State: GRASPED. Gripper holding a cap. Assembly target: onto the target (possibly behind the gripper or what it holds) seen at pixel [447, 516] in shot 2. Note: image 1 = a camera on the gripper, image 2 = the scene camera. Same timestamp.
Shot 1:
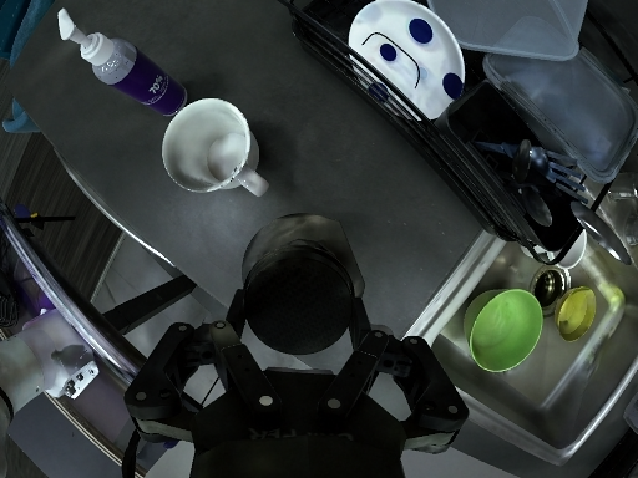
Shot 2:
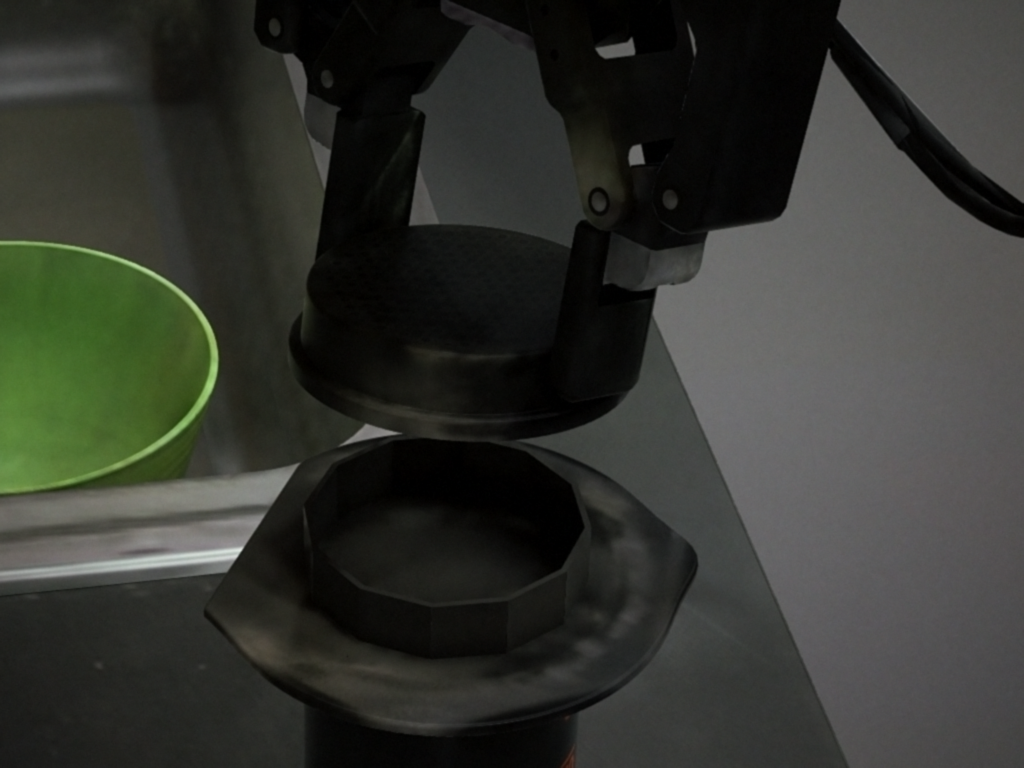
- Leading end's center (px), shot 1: (298, 298)
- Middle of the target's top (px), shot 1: (301, 280)
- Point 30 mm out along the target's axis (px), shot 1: (298, 289)
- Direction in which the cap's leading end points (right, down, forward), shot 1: [-0.06, -0.22, 0.97]
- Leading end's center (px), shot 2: (461, 363)
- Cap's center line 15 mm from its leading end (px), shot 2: (465, 300)
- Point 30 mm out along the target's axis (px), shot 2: (450, 405)
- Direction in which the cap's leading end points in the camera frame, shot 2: [-0.06, 0.89, 0.45]
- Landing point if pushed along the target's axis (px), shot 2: (457, 507)
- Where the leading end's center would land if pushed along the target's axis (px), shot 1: (302, 285)
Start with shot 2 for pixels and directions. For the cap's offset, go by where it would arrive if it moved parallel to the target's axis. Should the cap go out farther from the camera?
No
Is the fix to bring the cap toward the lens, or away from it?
Toward the lens, 3.3 mm.
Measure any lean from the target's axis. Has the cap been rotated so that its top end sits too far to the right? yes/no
yes
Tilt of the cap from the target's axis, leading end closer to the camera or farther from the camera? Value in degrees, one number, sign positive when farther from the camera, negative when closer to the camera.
-9
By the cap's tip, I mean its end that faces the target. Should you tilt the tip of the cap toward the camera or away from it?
away
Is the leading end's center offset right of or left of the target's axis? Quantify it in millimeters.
Right, 2.1 mm
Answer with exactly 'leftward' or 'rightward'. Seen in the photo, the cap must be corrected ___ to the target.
leftward
